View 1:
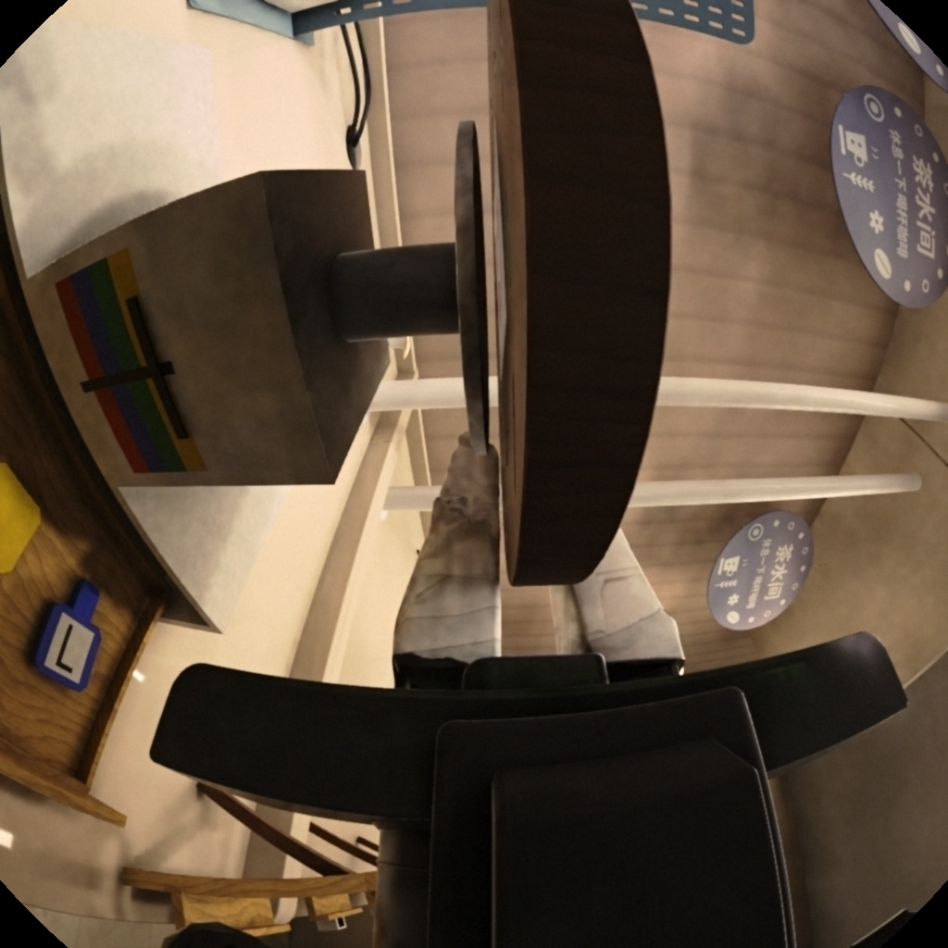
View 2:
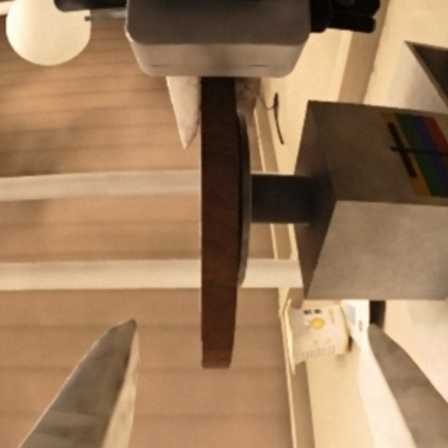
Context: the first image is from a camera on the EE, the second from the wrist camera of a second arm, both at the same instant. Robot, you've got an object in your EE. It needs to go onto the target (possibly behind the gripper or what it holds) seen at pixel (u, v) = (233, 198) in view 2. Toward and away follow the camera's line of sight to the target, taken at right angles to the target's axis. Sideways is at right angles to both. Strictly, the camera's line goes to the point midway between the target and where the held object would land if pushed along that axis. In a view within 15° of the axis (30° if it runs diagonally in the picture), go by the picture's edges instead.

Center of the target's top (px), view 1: (483, 287)
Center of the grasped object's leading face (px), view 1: (498, 261)
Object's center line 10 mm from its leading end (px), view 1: (543, 261)
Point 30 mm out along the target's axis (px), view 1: (611, 288)
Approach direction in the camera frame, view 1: [-1.00, 0.02, 0.06]
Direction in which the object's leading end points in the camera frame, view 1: [-1.00, 0.02, 0.04]
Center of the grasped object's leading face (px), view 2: (226, 206)
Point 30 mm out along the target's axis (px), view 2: (164, 198)
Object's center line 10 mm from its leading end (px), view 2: (202, 206)
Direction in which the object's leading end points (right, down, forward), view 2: [1.00, 0.00, -0.01]
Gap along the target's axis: 3.6 mm
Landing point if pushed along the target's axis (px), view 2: (234, 206)
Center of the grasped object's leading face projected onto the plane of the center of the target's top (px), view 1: (482, 261)
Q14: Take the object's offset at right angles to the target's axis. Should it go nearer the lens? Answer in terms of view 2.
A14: No
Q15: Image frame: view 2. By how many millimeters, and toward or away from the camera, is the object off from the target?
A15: 5.9 mm toward the camera.
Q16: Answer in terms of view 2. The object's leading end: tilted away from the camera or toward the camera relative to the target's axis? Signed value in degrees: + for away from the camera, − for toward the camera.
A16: -1
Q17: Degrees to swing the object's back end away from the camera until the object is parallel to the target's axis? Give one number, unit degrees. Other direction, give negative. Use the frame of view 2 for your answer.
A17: -1
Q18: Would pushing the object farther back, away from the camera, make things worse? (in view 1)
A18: No
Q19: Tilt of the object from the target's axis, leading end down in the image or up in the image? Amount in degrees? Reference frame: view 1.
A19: 0 degrees
